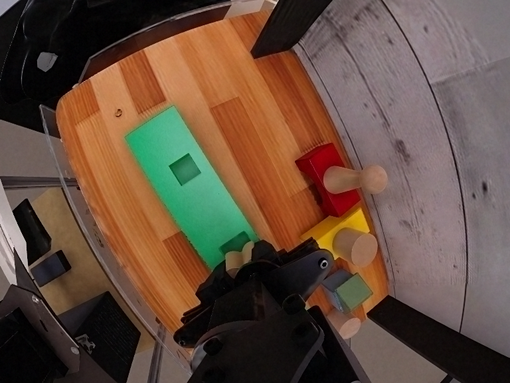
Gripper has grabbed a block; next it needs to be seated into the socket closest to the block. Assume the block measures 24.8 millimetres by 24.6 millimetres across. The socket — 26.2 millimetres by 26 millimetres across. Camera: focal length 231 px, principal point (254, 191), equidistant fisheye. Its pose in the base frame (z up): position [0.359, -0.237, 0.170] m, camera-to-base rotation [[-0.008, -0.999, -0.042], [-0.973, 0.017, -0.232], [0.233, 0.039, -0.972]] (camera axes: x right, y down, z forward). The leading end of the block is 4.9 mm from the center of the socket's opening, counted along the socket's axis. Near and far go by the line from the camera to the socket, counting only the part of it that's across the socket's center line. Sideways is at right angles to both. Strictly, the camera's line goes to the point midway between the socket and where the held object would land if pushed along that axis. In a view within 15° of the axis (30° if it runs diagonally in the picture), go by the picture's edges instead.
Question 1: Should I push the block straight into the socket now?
Not yet. Tilt the block's tail end 10° right and 7° towards the camera, pivoting on its leading end. Roll it 4° counterclockwise, as seen from its tail end. Shift the block 0.9 mm left and 5.8 mm towards the camera. Then push it straight in.
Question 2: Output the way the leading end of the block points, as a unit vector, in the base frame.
[0.18, -0.10, -0.98]
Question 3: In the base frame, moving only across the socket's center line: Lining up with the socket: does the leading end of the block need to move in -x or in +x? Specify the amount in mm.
4.6 mm +x
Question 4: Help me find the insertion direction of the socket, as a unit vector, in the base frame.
[0.00, 0.00, -1.00]
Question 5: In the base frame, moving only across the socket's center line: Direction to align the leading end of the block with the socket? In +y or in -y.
+y
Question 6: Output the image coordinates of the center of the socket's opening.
(240, 251)
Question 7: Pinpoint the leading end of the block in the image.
(245, 258)
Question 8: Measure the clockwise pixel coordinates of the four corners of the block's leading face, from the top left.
(224, 253), (252, 239), (266, 263), (239, 276)
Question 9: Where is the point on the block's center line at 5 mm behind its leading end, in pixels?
(246, 262)
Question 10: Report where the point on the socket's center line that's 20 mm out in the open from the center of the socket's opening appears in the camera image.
(244, 259)
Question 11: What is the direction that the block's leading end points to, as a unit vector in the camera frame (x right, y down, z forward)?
[-0.14, -0.22, 0.97]
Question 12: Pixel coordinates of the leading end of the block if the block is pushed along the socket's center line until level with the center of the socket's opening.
(244, 257)
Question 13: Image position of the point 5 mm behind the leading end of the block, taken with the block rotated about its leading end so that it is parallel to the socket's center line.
(246, 260)
